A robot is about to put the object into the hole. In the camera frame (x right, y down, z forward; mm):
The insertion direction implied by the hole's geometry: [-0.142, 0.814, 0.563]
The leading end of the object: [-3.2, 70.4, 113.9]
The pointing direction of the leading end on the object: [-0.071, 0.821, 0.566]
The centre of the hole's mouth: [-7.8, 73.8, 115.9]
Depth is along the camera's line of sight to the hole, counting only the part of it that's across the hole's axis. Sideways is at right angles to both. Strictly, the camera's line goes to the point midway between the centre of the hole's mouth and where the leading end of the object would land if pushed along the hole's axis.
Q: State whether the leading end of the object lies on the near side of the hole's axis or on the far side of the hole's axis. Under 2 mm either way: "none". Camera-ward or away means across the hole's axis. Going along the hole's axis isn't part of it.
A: none
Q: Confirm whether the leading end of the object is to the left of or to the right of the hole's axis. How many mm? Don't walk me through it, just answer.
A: Right, 4 mm
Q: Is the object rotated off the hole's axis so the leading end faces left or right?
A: Right
